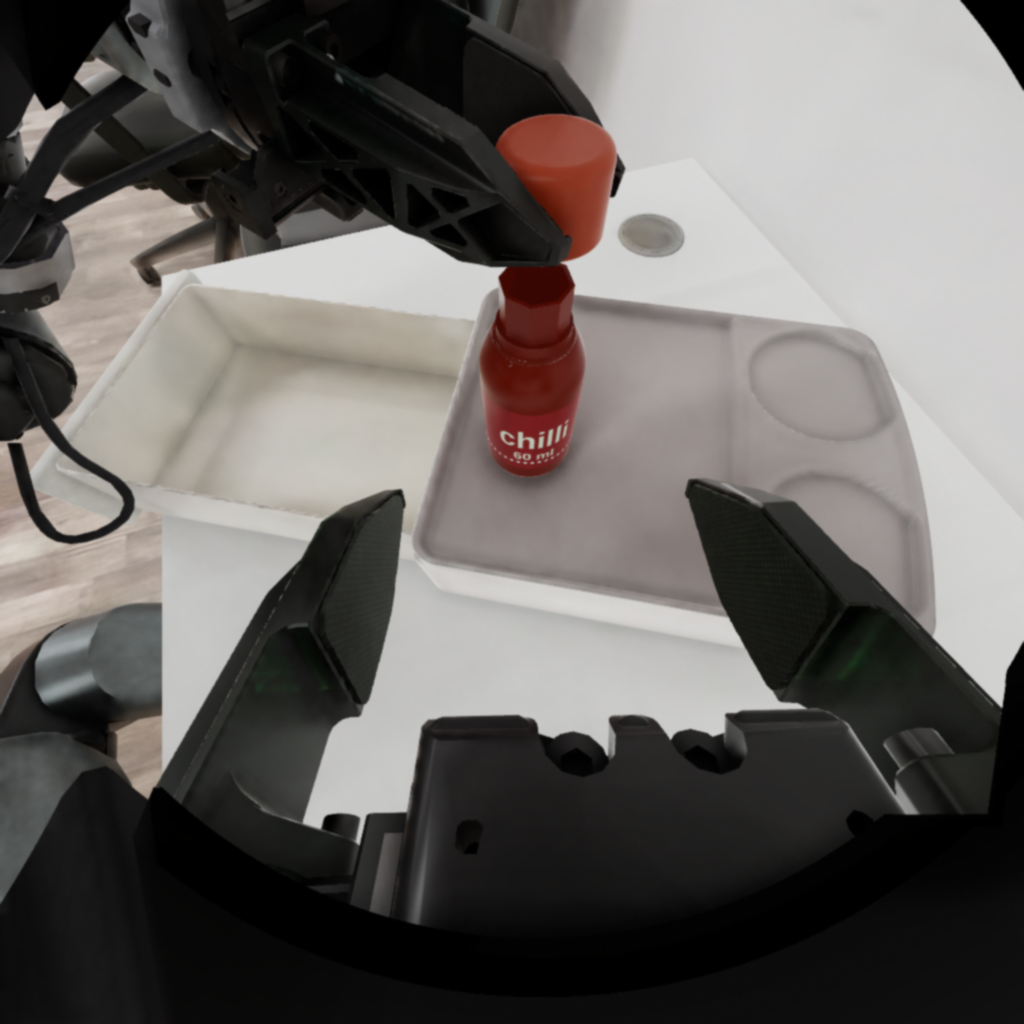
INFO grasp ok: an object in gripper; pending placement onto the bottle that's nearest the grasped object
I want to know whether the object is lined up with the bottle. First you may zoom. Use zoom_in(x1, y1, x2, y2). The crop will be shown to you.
zoom_in(420, 80, 700, 360)
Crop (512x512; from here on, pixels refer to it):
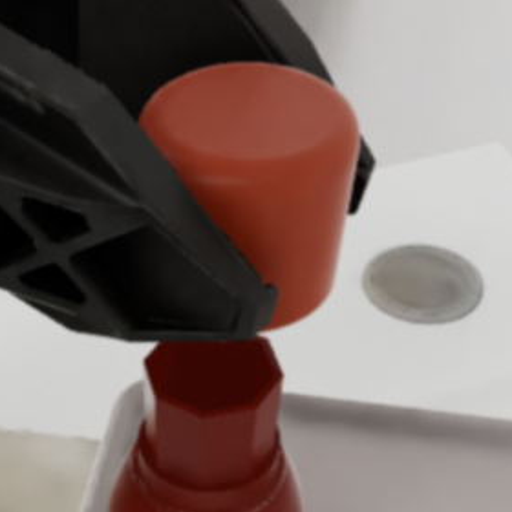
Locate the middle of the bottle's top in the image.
x=213, y=368
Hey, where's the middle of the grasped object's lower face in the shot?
x=237, y=272
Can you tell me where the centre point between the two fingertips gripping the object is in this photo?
x=319, y=259
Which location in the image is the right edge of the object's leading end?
x=335, y=275
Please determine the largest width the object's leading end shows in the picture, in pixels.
193
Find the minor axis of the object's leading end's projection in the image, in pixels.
119
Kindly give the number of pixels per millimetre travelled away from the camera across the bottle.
3.9
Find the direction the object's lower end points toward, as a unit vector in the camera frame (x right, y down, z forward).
[0.01, 0.42, 0.91]
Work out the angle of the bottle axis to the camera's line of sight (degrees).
53
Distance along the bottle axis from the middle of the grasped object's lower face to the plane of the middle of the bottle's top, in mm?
16.0 mm
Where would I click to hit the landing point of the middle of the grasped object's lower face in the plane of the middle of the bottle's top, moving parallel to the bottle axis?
x=231, y=366
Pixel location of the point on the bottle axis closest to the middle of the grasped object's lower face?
x=218, y=275
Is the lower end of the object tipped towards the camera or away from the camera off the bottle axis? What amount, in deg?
1 deg towards
